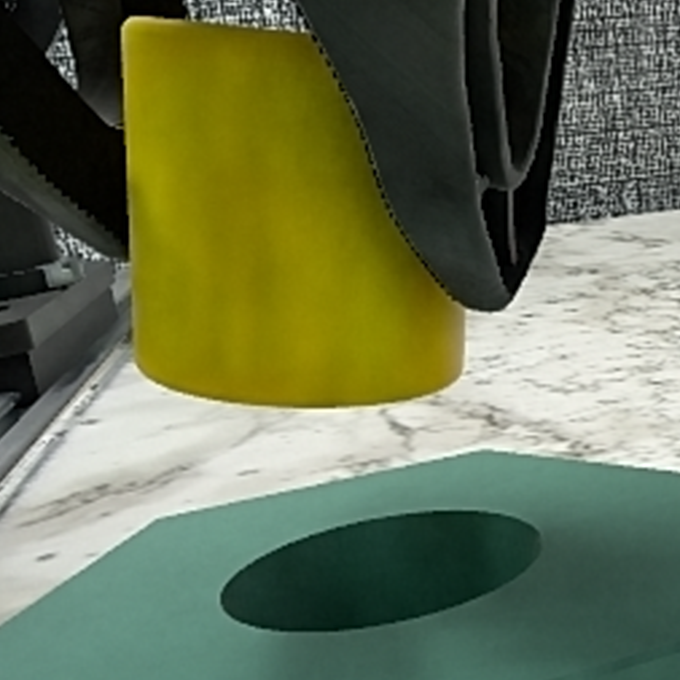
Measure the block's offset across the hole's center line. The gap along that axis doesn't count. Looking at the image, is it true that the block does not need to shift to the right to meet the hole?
No

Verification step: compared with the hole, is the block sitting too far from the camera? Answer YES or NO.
YES

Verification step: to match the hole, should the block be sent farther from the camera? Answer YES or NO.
NO

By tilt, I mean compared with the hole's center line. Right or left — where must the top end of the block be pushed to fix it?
It must be pushed to the left.
